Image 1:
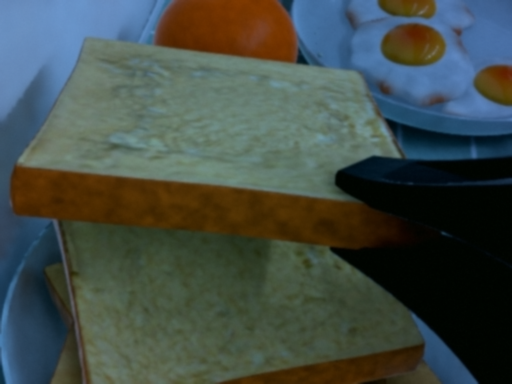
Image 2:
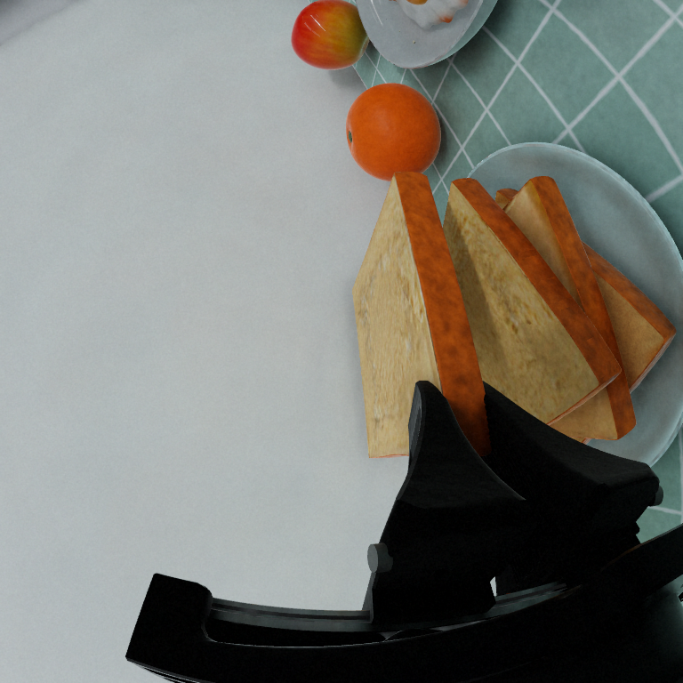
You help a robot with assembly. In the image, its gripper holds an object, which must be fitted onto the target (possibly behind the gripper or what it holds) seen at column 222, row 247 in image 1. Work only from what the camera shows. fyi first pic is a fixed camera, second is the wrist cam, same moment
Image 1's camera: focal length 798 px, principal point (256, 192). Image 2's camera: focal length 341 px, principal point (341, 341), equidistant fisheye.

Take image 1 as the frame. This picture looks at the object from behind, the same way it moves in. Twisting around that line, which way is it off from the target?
Clockwise.
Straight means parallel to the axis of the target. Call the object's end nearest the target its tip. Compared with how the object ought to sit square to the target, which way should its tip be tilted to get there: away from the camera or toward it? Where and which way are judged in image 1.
Away from the camera
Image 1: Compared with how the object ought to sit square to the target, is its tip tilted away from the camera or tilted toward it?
Toward it
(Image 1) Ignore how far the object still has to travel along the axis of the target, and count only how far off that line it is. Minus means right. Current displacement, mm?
1.9 mm
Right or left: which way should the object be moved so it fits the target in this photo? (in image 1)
right
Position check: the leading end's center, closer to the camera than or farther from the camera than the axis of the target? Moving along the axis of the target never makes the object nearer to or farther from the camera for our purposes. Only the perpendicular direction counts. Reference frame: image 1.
farther
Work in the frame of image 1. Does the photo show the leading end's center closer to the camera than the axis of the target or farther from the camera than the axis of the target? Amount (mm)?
11.9 mm farther
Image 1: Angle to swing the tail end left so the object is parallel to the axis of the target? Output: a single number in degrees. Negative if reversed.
+4
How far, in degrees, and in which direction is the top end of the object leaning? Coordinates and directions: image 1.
4° to the right
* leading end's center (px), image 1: (225, 149)
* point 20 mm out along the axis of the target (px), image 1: (226, 206)
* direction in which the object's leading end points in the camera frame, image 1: [-0.15, 0.87, 0.47]
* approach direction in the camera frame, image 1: [-0.09, 0.74, 0.66]
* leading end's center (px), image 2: (411, 338)
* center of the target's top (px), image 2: (480, 340)
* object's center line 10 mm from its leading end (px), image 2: (392, 339)
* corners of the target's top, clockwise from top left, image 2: (450, 180), (609, 383), (488, 464), (415, 320)
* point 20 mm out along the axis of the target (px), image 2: (447, 351)
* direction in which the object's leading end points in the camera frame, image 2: [0.99, -0.04, 0.16]
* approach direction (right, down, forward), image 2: [0.95, -0.28, 0.16]
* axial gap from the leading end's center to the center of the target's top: 34.9 mm
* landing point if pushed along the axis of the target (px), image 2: (469, 320)
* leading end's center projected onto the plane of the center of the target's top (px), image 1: (219, 224)
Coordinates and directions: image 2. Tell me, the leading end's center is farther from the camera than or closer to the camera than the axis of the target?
farther
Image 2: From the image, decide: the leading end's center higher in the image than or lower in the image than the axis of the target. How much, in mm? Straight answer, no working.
11.5 mm higher
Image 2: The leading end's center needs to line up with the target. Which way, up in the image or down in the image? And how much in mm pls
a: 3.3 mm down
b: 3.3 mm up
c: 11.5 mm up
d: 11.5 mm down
d
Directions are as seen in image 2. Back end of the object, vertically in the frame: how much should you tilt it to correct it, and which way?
14°, down
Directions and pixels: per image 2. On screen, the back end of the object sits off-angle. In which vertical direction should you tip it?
Down
